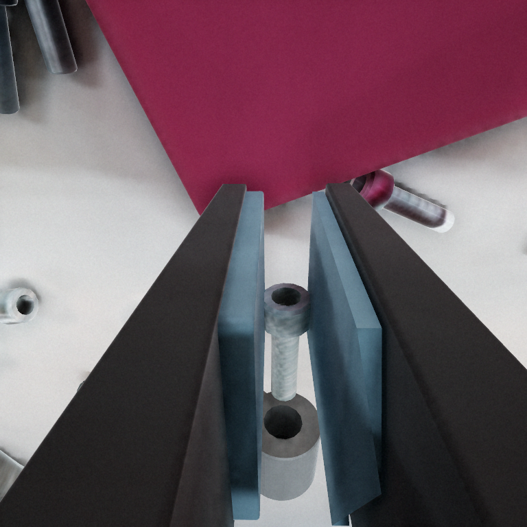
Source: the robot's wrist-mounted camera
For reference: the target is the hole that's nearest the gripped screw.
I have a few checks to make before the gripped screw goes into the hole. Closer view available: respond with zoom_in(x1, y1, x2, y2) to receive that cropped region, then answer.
zoom_in(200, 290, 410, 500)
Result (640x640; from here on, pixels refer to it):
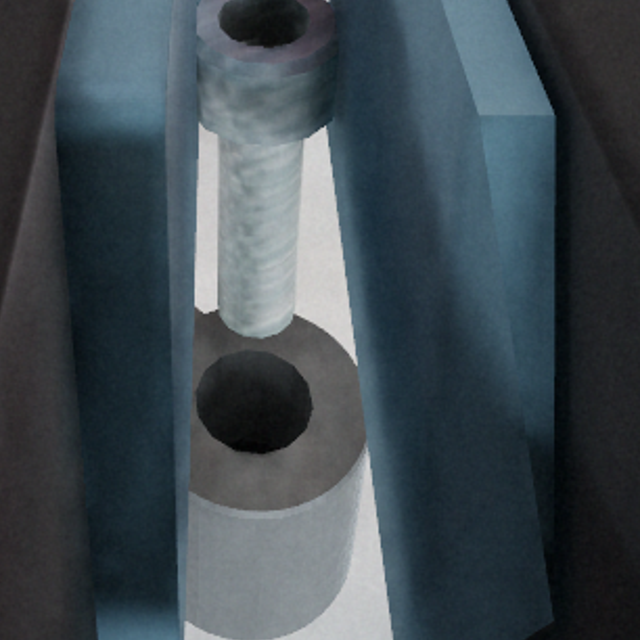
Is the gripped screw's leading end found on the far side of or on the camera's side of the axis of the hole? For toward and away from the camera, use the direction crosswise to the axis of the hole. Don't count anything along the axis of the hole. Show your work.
Leading end at (256, 310), hole at (253, 399)
Gap along the axis ≈ 3.3 mm
Pushed straight in, it lands at (254, 340)
Its miss has a component of 59.5 px away from the camera
Scale that way ≈ 12.06 px/mm
Offset = 59.5 / 12.06 = 4.9 mm
Final answer: Far side
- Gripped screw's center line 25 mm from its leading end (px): (263, 32)
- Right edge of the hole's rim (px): (312, 405)
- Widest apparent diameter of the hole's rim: 117 px
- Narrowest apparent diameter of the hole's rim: 102 px
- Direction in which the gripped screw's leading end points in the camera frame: [0.01, 0.85, 0.53]
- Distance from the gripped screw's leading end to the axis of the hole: 4.9 mm
